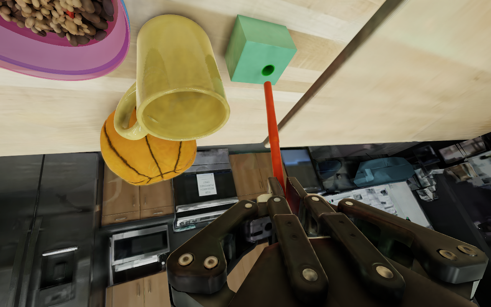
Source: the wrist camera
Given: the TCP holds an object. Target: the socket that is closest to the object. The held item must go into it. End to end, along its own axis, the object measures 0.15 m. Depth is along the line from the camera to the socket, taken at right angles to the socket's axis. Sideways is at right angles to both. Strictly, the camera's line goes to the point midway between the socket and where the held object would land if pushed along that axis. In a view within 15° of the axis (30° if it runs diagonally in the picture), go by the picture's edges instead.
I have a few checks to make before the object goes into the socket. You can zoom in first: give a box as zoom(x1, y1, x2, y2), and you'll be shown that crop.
zoom(200, 30, 300, 130)
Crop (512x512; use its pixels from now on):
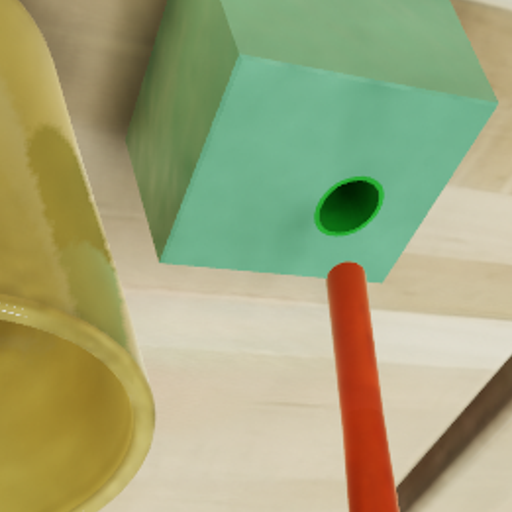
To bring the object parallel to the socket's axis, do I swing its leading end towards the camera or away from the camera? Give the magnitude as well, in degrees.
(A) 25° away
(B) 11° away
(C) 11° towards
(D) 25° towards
C
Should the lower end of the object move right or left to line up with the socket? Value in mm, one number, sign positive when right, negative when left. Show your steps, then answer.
Leading end at (345, 279), socket at (348, 207)
Gap along the axis ≈ 20.2 mm
Pushed straight in, it lands at (322, 214)
Its miss has a component of 27.9 px left
Scale that way ≈ 4.28 px/mm
Offset = 27.9 / 4.28 = 6.5 mm
Answer: 6.5
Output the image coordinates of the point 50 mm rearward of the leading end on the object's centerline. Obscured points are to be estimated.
(365, 445)
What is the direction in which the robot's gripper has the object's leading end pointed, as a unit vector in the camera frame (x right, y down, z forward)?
[-0.03, -0.87, 0.50]
